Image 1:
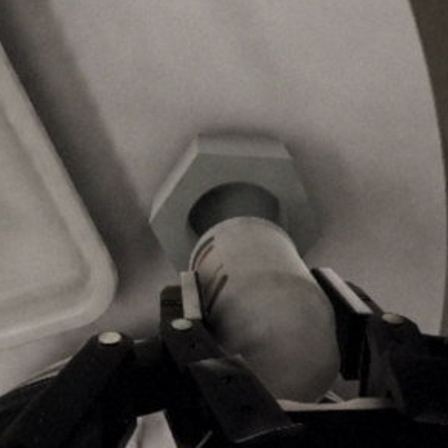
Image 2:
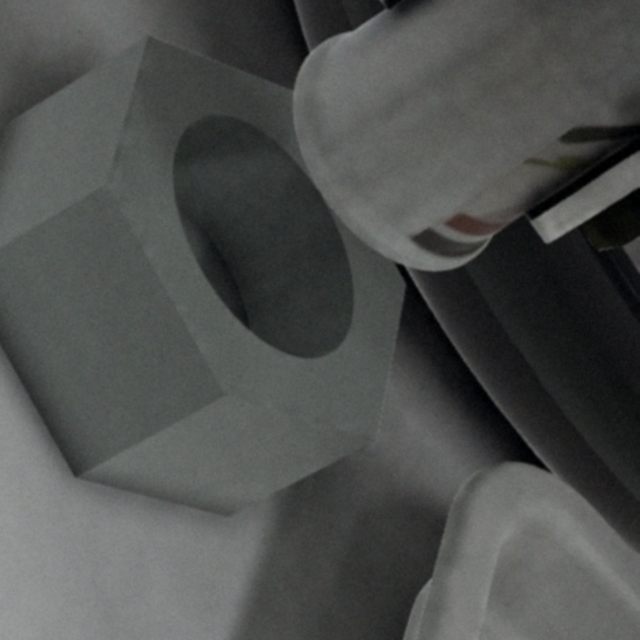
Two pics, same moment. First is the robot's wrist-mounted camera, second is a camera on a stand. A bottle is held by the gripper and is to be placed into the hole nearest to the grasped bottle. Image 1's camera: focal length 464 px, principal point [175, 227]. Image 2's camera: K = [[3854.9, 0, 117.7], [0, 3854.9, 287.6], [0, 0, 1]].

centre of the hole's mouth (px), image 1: [236, 229]
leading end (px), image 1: [243, 267]
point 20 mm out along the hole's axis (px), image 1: [239, 251]
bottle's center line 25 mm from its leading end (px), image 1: [255, 295]
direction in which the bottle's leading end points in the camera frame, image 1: [-0.03, -0.30, 0.95]
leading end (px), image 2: [390, 155]
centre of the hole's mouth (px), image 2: [265, 235]
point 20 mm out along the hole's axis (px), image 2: [353, 185]
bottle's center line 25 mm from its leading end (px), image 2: [491, 86]
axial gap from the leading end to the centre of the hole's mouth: 26.6 mm
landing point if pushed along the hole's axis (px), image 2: [272, 223]
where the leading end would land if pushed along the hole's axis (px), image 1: [238, 238]

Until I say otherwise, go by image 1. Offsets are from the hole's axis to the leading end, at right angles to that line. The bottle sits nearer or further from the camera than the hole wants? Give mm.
Further, 4.3 mm.

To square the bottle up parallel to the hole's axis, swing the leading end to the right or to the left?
right

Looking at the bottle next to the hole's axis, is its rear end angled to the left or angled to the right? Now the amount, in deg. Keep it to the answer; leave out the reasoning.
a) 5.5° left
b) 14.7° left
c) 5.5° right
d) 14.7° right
c

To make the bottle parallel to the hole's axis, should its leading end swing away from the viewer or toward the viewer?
toward

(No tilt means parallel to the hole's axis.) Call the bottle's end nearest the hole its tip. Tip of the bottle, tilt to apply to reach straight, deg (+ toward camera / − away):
7.0°

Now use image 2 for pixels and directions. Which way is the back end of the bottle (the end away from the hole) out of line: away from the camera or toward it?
Toward it

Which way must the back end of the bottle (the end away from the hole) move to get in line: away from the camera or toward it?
Away from the camera
